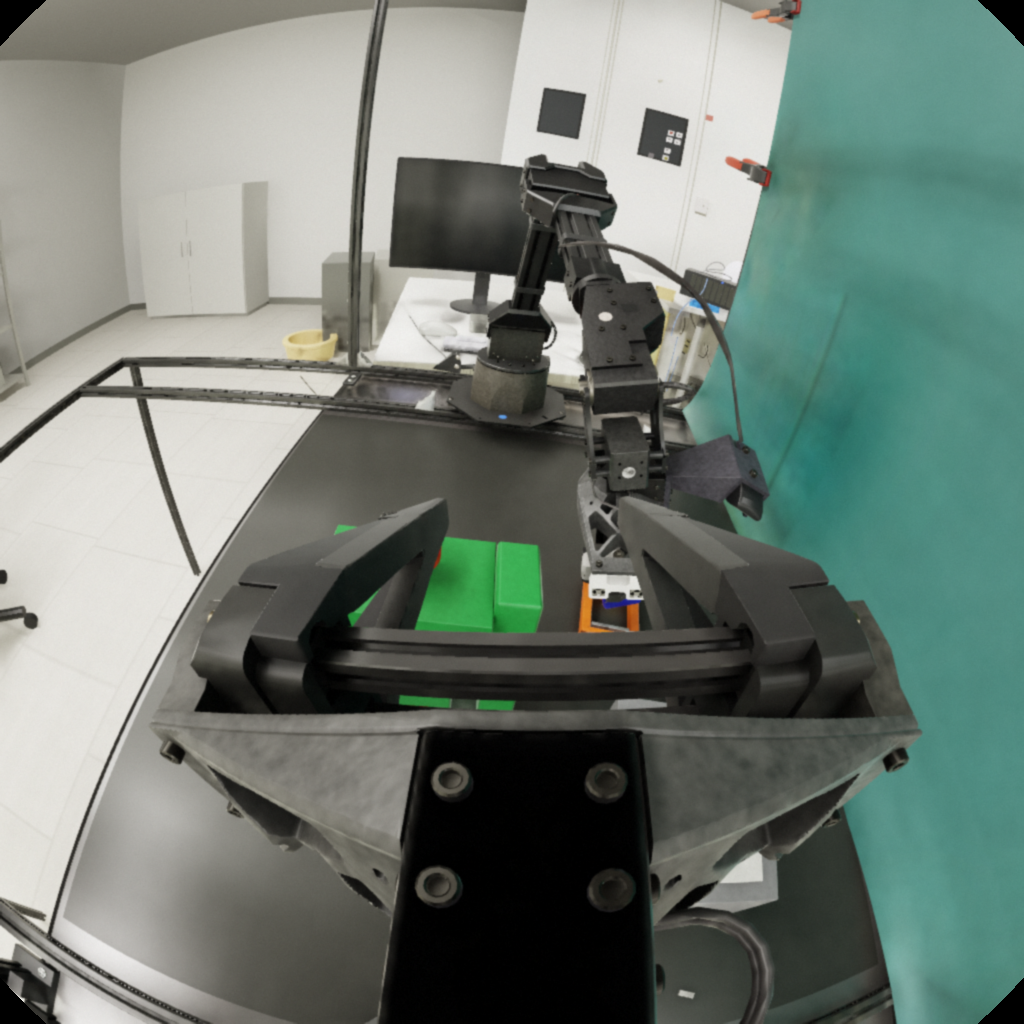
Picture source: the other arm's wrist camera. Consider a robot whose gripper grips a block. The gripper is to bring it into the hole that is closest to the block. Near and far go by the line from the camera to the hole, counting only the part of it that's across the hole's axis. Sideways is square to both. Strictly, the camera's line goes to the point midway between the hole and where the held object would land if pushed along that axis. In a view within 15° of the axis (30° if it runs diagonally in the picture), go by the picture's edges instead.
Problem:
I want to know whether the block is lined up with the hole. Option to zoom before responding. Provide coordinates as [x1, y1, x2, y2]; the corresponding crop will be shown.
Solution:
[550, 560, 660, 670]
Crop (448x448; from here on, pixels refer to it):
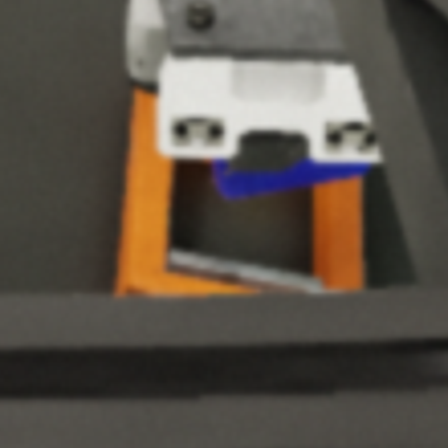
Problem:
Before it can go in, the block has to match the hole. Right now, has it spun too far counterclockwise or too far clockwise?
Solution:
counterclockwise
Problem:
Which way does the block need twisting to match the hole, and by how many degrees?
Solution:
Clockwise, 10°
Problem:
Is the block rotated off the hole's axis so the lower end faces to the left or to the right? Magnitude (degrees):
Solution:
17° right
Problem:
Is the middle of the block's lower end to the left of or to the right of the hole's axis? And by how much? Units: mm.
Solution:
0 mm
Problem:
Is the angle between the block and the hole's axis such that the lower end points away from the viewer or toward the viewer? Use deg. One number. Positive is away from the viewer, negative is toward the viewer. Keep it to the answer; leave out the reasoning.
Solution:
14
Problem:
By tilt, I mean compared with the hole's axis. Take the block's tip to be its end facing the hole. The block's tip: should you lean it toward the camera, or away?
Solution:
toward
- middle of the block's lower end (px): [285, 129]
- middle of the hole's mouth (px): [250, 208]
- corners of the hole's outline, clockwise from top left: [175, 118], [329, 150], [330, 303], [164, 271]
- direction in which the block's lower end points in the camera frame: [0.24, 0.71, 0.66]
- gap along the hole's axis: 31 mm
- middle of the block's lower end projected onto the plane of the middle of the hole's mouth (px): [251, 207]
